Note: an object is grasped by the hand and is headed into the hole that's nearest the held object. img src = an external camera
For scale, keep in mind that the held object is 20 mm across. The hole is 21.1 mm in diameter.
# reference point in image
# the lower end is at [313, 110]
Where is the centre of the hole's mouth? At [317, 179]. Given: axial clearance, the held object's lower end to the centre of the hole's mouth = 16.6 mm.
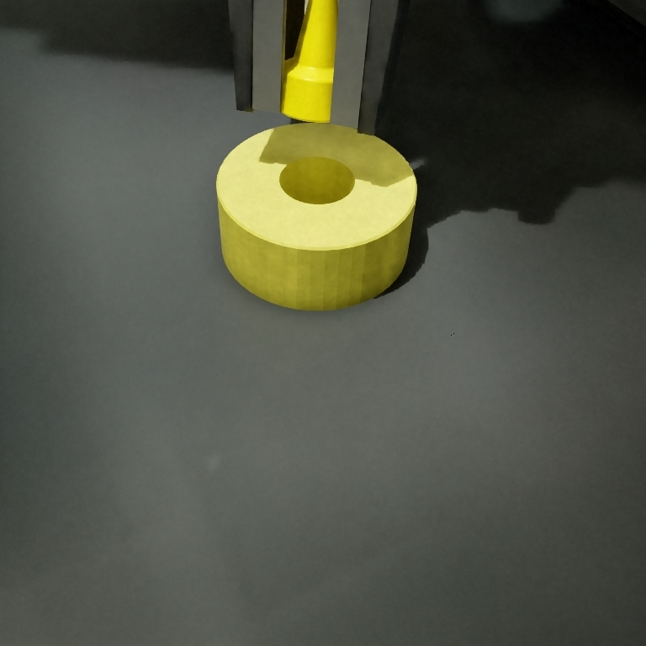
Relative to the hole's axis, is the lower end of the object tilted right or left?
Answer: left
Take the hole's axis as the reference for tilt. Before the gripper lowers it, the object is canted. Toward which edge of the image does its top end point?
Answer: Right
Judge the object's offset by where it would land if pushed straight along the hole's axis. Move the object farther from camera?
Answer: No
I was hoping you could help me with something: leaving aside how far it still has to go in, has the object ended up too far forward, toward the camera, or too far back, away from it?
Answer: back
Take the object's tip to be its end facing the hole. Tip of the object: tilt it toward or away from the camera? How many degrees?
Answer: Away, 14°
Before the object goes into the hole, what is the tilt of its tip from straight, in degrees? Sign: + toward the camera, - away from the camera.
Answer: +14°
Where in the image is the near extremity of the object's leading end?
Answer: [313, 123]
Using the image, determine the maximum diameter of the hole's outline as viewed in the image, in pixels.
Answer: 76
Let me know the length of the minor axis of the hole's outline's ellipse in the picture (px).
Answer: 47
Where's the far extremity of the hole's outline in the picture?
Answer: [317, 156]
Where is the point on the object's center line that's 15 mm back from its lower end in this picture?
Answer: [318, 53]
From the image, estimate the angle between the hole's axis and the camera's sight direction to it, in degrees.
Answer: 52
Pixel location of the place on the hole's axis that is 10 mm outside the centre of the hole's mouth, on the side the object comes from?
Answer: [318, 150]
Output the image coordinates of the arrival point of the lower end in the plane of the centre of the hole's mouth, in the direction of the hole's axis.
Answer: [312, 160]
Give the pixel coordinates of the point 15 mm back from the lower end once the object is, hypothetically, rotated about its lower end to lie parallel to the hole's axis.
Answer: [315, 59]
